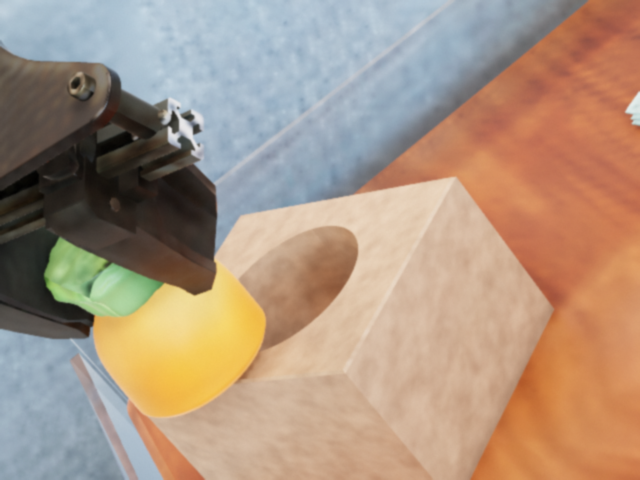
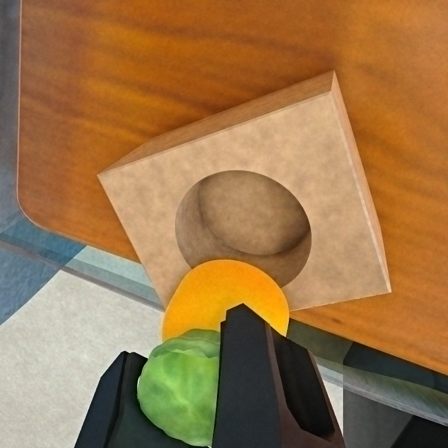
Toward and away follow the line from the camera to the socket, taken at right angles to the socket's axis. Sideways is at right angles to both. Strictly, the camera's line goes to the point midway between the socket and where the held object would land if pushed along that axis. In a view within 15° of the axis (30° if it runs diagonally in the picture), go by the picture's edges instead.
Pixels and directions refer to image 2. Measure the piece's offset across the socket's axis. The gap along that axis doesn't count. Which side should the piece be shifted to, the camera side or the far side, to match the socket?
The camera side, 25 mm.
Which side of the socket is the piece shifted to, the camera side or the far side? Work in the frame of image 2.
The far side, 25 mm.
